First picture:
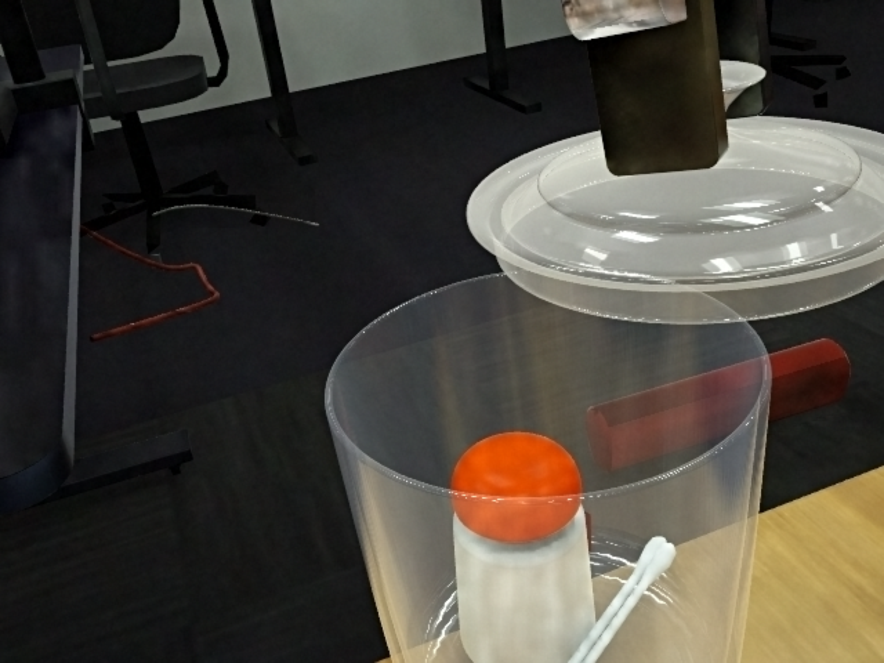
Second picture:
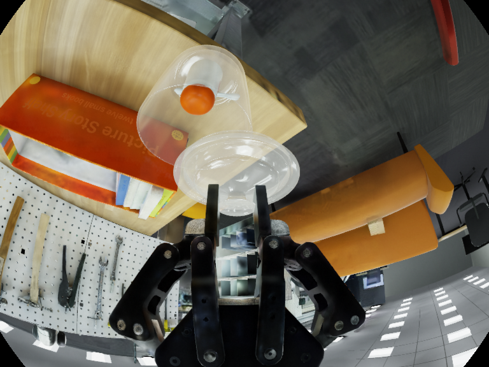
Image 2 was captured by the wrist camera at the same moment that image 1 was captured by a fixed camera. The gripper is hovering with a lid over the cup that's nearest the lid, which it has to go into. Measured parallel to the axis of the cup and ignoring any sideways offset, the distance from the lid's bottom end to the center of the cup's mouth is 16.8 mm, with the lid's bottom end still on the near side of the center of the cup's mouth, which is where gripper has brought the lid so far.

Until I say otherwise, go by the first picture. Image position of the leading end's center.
[692, 232]

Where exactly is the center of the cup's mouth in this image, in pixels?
[540, 360]

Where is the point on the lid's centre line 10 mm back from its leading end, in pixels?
[691, 187]

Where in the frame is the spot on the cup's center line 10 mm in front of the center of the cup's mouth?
[536, 317]

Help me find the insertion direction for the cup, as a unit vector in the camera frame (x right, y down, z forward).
[0.12, 0.87, 0.47]

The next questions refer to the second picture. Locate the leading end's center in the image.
[236, 170]

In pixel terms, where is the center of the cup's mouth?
[192, 135]

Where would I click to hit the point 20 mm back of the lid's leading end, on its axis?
[236, 192]

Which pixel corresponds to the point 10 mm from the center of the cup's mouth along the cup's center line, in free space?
[190, 145]

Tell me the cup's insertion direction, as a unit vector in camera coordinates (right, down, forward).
[-0.02, -0.85, 0.53]

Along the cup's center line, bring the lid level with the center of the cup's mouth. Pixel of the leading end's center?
[236, 153]

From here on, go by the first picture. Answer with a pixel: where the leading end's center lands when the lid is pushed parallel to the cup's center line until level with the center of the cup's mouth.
[691, 302]

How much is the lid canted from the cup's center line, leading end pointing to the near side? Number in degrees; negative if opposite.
1

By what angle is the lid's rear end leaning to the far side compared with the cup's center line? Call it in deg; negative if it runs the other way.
1

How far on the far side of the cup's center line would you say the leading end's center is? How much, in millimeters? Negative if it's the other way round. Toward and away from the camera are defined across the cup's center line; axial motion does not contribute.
23

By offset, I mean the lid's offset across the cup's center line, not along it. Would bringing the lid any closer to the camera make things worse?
No

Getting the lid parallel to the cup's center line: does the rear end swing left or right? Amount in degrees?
1° right

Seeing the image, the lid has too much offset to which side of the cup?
The right

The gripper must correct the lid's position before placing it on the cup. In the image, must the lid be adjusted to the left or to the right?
To the left
